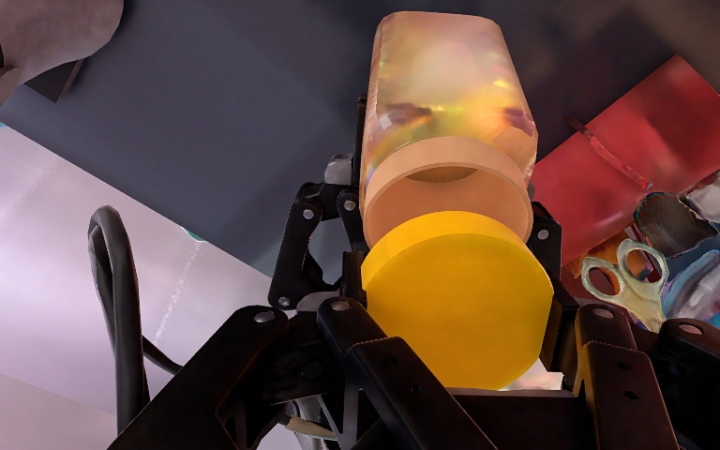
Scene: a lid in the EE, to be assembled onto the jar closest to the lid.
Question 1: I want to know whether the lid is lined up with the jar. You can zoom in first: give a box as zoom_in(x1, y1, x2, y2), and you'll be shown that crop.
zoom_in(210, 70, 590, 450)
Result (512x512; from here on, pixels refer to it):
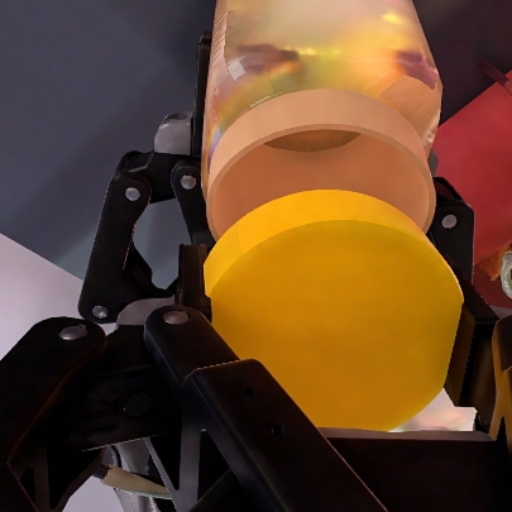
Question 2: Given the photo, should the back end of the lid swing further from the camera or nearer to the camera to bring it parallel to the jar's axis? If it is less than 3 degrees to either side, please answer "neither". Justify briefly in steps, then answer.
If it were straight, the lid would be seen about 52° from end-on
It's seen about 33° from end-on
Its back end leans 52 - 33 = 19° nearer to the camera, so its leading end points further from the camera
=> further
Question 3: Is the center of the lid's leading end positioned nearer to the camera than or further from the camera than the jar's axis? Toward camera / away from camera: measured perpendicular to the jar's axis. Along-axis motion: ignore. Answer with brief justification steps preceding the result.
Leading end at (318, 304), jar at (318, 215)
Gap along the axis ≈ 15.4 mm
Pushed straight on, it lands at (314, 256)
Its miss has a component of 41.3 px further from the camera
Scale that way ≈ 2.8 px/mm
Offset = 41.3 / 2.8 = 14.8 mm
=> further
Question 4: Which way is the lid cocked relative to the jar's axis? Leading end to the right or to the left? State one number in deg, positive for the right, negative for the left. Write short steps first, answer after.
Leading end at (318, 304)
10 mm back along its center line: (326, 328)
If it were straight, that would be at (320, 340)
The difference has a component of 6.3 px to the right
At about 4.52 px/mm, that's 6.3 / 4.52 = 1.4 mm
Its back end leans asin(1.4 / 10) = 8° that way, so its leading end points to the left
=> -8
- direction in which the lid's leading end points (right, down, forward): [-0.01, -0.39, 0.92]
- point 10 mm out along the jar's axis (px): (321, 245)
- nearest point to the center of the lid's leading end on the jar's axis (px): (322, 263)
